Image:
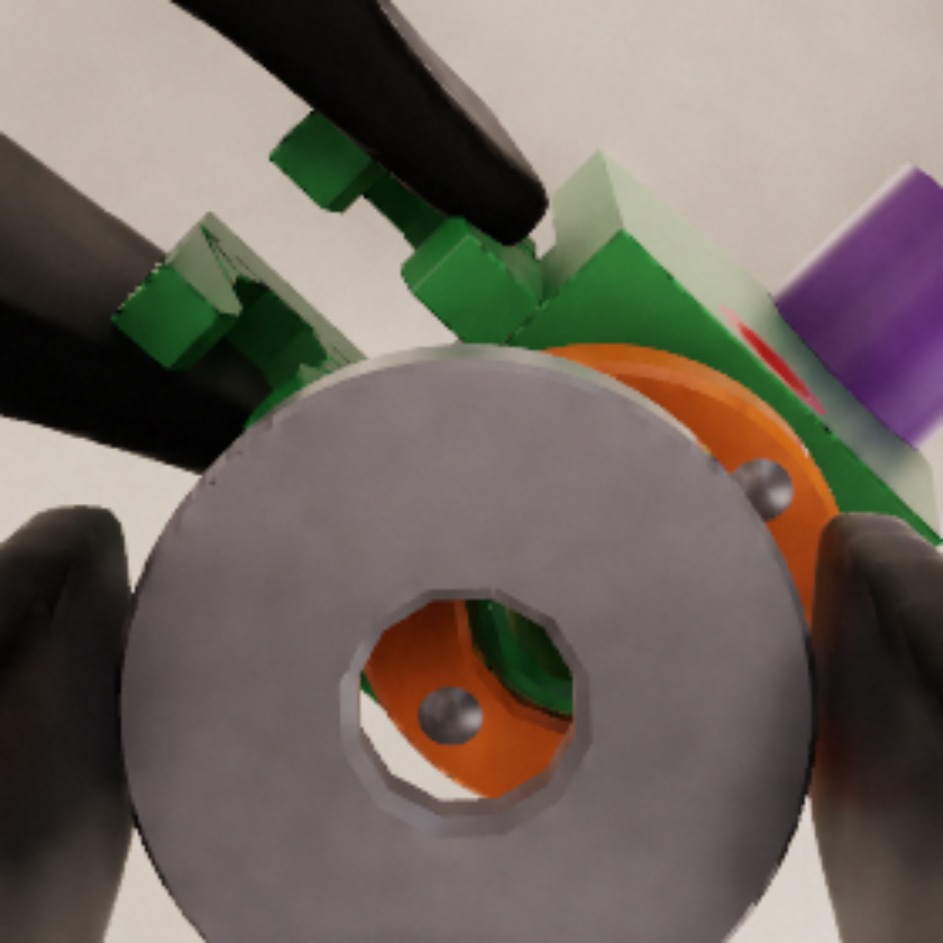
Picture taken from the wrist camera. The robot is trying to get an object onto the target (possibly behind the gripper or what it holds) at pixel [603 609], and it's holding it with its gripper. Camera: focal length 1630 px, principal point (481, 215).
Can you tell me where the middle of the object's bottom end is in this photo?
(467, 665)
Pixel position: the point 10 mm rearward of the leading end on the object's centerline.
(465, 710)
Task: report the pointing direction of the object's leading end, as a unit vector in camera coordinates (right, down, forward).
[0.01, -0.03, 1.00]
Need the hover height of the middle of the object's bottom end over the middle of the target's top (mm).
10 mm
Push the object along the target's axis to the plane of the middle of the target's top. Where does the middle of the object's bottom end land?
(470, 605)
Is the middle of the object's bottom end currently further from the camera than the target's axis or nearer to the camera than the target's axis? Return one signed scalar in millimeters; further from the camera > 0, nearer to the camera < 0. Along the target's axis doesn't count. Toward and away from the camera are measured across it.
-1
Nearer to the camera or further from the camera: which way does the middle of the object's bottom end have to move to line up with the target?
further
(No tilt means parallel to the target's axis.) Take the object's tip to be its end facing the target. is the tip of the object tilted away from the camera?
yes
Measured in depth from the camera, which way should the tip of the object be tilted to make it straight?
Toward the camera
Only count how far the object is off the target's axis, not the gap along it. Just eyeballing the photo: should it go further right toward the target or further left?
It should go further right.
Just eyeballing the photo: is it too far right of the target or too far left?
It's too far left.
